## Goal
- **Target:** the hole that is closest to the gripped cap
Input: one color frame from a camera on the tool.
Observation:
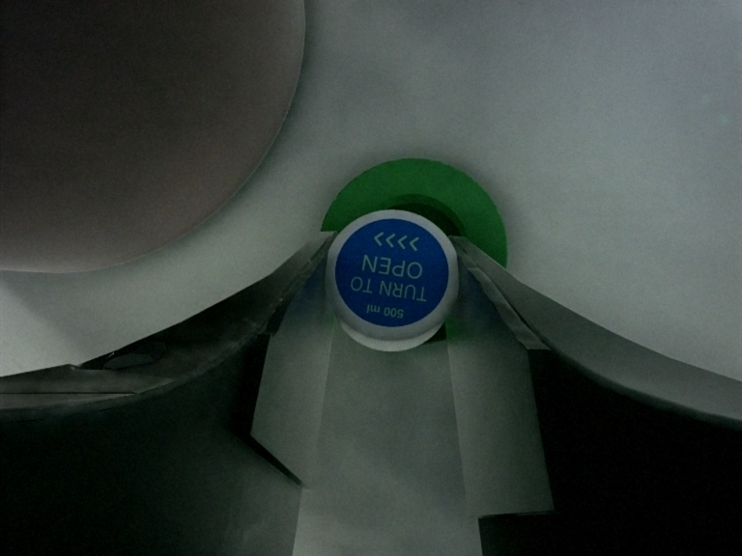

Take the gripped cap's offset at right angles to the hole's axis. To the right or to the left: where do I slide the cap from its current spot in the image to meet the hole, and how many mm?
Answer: To the right, 5 mm

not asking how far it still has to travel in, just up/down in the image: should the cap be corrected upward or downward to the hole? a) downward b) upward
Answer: b

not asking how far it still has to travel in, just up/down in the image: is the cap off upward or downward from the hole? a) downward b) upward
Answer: a

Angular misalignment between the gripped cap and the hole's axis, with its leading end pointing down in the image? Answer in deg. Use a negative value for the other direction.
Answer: 11

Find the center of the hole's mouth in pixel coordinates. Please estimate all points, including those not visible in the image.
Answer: (411, 249)

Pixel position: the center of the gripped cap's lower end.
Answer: (390, 290)

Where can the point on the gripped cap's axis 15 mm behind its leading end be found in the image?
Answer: (391, 272)

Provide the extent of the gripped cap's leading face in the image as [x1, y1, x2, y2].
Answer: [330, 234, 451, 351]

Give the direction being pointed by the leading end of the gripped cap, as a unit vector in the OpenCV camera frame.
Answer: [0.03, 0.28, 0.96]

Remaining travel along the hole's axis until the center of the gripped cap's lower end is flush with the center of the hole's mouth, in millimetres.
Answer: Hard to tell from nearly end-on: roughly 9 to 23 mm. A look from the side would settle it.

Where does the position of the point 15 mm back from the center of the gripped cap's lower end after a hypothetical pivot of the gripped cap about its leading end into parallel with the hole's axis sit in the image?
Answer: (387, 285)

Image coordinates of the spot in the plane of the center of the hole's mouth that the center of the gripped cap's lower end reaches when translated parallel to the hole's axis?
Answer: (393, 293)
